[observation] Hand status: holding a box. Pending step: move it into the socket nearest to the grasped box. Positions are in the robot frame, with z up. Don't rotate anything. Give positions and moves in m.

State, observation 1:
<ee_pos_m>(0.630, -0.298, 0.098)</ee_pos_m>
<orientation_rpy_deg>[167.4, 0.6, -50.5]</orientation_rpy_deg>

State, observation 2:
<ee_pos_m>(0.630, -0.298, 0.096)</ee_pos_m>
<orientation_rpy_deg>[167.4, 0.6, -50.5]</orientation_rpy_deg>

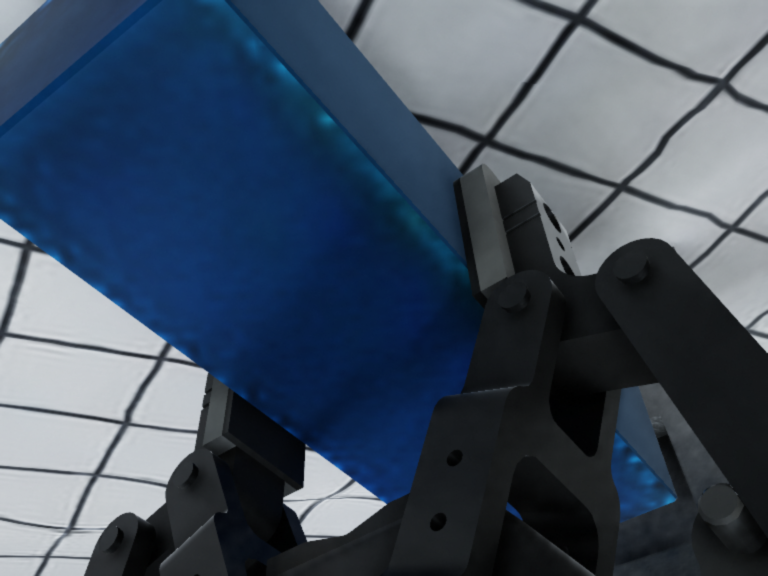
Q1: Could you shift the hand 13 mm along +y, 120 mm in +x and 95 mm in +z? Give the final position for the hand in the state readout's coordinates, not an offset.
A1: (0.750, -0.285, 0.191)
